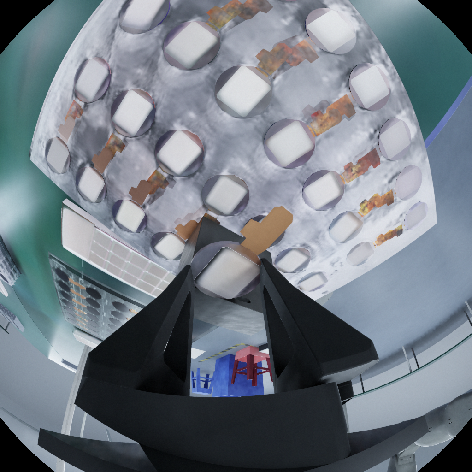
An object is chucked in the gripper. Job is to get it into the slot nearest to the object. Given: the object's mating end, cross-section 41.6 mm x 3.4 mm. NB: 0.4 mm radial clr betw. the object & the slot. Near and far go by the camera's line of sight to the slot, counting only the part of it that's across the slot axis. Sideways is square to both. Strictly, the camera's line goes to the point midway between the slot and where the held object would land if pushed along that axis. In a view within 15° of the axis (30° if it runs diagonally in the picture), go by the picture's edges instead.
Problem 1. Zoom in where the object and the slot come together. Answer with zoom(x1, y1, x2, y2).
zoom(70, 120, 340, 390)
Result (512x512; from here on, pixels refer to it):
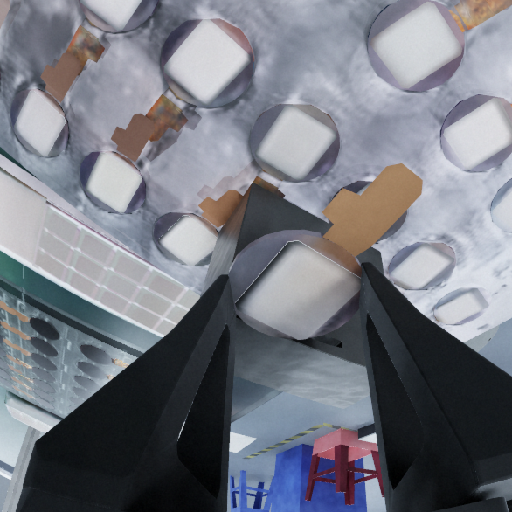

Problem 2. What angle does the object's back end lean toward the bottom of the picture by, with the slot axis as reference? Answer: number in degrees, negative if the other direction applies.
-3

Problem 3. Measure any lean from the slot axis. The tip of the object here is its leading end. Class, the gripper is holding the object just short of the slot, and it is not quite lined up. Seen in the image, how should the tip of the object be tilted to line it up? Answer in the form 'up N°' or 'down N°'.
up 3°

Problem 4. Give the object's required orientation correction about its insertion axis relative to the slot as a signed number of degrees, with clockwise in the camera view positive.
-2°

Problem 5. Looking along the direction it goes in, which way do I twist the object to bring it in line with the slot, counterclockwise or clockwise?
Twist it 2° counterclockwise.

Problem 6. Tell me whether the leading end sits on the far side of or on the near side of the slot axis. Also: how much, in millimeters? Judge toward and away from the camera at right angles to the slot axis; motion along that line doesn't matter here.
near side, 19.7 mm

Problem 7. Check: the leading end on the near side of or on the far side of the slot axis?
near side

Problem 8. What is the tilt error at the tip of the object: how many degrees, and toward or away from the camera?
7° toward the camera

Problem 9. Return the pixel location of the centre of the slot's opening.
(297, 328)

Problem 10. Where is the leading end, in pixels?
(260, 329)

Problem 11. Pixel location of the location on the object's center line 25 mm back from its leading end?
(303, 282)

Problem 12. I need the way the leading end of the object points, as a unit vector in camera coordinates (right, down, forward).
[-0.58, 0.70, 0.41]

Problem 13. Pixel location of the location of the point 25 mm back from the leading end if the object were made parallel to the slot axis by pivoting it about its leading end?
(301, 289)

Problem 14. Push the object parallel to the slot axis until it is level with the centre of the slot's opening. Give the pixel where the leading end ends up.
(251, 338)
